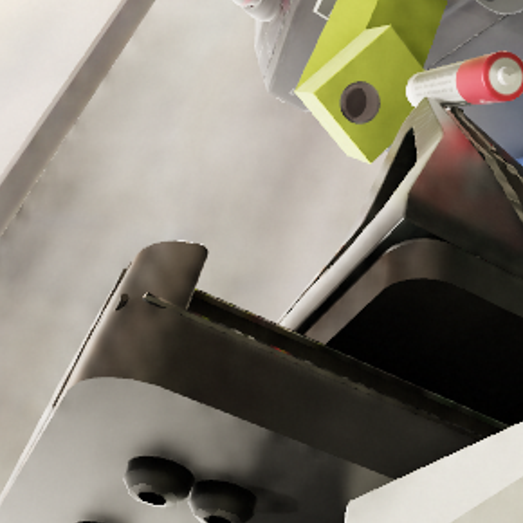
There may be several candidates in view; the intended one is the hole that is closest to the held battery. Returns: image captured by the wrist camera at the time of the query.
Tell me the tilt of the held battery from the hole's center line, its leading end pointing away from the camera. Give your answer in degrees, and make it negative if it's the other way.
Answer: +3.3

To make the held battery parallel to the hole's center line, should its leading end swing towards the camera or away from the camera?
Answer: towards

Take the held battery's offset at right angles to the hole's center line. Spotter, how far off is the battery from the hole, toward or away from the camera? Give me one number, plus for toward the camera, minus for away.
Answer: -7.9 mm

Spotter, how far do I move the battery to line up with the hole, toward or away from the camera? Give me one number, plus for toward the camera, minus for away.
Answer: +7.9 mm
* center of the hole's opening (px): [360, 102]
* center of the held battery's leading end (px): [423, 91]
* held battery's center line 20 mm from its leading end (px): [455, 85]
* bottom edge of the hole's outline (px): [358, 121]
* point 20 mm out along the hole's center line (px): [384, 105]
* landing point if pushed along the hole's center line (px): [385, 89]
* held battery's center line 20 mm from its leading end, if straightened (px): [459, 93]
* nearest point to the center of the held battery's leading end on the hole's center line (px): [394, 107]
